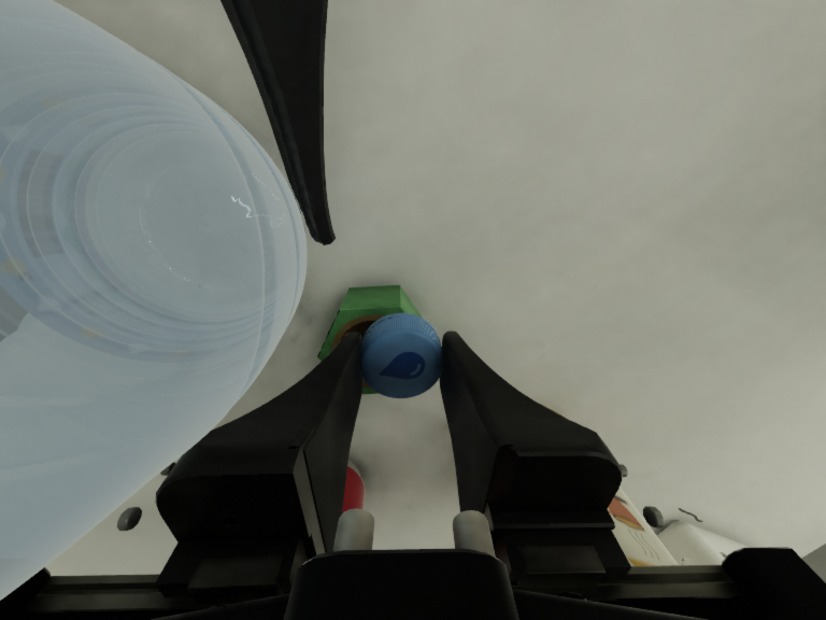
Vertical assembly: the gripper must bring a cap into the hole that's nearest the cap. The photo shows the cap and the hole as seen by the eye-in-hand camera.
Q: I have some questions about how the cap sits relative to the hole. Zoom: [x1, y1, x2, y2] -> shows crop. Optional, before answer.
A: [310, 200, 560, 450]
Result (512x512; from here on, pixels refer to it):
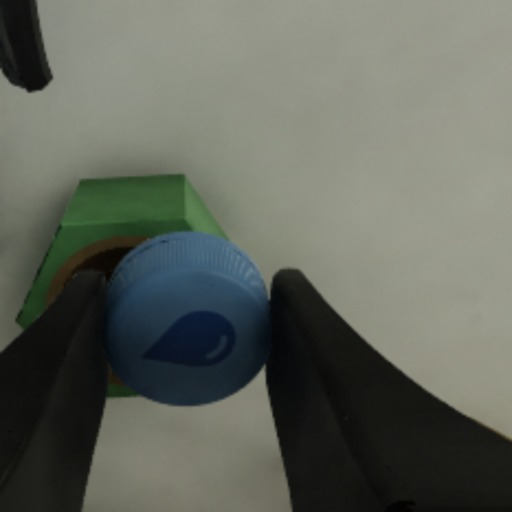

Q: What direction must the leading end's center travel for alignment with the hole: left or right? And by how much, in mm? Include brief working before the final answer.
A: Leading end at (186, 302), hole at (133, 314)
Gap along the axis ≈ 9.1 mm
Pushed straight in, it lands at (186, 280)
Its miss has a component of 51.4 px right
Scale that way ≈ 4.71 px/mm
Offset = 51.4 / 4.71 = 10.9 mm
Answer: 10.9 mm left

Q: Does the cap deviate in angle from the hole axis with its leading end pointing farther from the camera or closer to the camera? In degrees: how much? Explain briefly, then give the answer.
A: If it were straight, the cap would be seen about 30° from end-on
It's seen about 33° from end-on
Its rear end leans 33 - 30 = 3° farther from the camera, so its leading end points closer to the camera
Answer: 3 degrees closer

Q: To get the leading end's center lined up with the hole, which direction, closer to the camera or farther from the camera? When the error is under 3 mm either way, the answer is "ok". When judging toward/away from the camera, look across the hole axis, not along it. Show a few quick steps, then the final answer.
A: Leading end at (186, 302), hole at (133, 314)
Gap along the axis ≈ 9.1 mm
Pushed straight in, it lands at (186, 280)
Its miss has a component of 36.0 px closer to the camera
Scale that way ≈ 4.13 px/mm
Offset = 36.0 / 4.13 = 8.7 mm
Answer: farther
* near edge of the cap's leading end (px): (192, 230)
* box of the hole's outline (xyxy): [57, 246, 207, 376]
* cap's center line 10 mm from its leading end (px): (188, 332)
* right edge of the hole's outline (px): (207, 317)
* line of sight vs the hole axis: 31 degrees
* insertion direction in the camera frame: [-0.05, -0.39, 0.92]
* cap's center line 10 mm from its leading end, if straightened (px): (187, 330)
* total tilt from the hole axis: 3 degrees
